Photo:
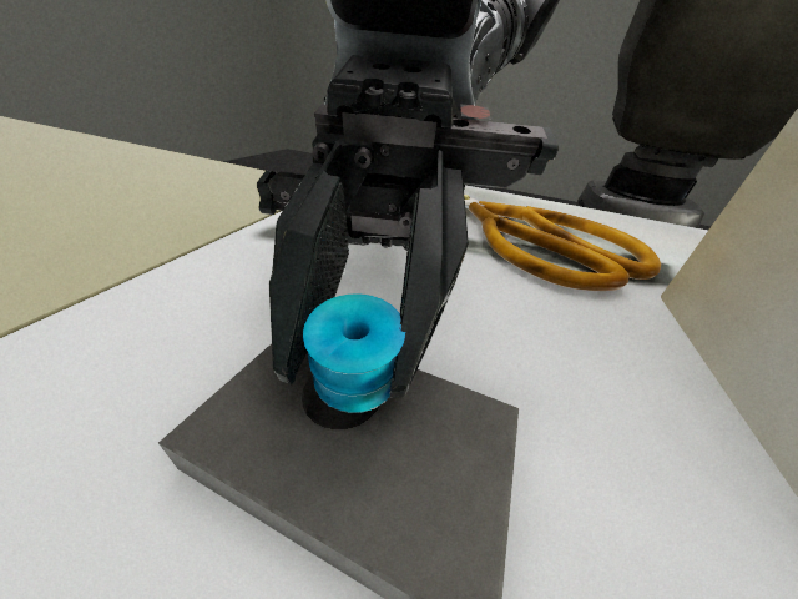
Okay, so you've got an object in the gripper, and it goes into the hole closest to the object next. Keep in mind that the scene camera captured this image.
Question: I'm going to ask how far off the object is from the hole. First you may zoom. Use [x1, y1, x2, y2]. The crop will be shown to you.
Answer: [270, 290, 490, 510]
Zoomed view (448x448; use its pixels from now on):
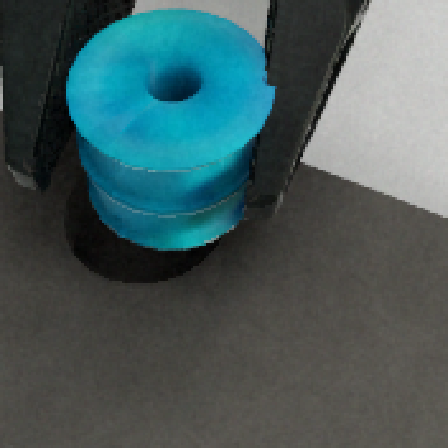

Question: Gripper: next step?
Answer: Tilt the object's top 8 deg away from the viewer, pivoting on its bottom. Move the object 3 mm to the left and 2 mm away from the viewer. Then push it straight in.

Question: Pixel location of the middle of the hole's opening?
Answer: (148, 207)

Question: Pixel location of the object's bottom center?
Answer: (176, 166)

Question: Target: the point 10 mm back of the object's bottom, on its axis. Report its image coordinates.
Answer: (174, 116)

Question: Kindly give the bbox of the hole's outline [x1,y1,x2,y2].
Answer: [63, 146, 229, 284]

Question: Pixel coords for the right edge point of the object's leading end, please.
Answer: (261, 160)

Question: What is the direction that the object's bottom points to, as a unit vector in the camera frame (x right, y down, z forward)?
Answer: [-0.08, 0.71, 0.70]

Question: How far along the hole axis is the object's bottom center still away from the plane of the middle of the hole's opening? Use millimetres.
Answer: 11 mm

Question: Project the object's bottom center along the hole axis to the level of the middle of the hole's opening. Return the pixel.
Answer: (175, 221)
